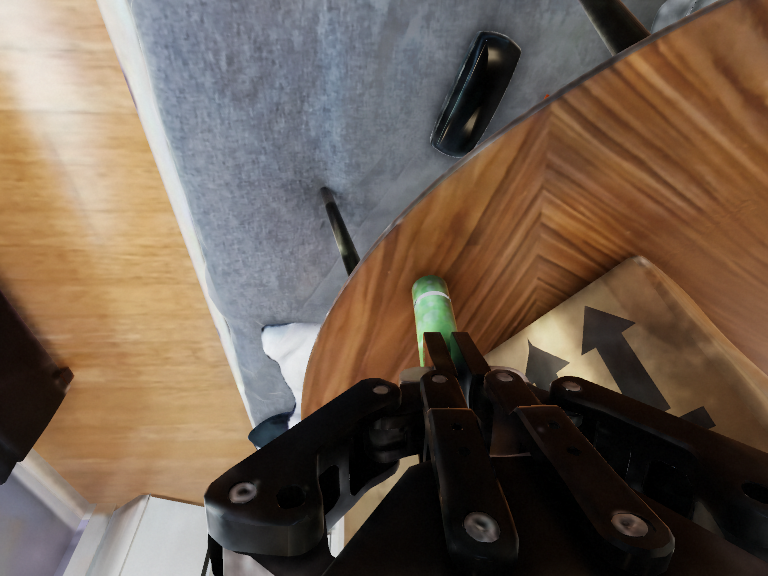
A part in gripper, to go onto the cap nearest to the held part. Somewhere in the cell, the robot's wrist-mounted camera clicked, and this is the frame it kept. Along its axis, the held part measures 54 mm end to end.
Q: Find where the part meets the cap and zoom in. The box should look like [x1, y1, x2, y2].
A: [370, 260, 470, 360]
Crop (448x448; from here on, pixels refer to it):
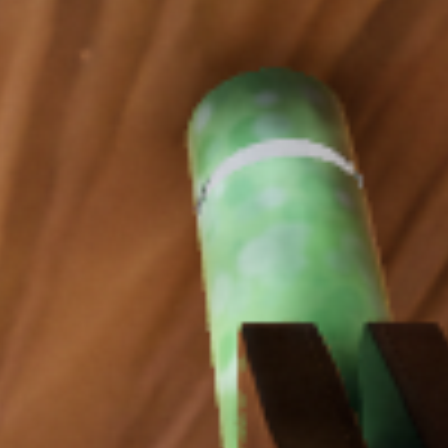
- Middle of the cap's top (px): (275, 178)
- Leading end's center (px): (277, 187)
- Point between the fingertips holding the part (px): (325, 413)
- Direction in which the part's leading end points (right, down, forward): [-0.04, -0.67, 0.74]
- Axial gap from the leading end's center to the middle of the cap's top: 3 mm
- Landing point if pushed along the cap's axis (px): (274, 167)
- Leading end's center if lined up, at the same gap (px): (279, 197)
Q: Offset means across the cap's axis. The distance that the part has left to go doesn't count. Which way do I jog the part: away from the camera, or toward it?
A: away
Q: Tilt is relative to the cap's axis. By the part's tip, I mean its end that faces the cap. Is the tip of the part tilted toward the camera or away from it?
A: toward
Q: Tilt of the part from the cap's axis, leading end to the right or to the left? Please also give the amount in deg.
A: Right, 1°
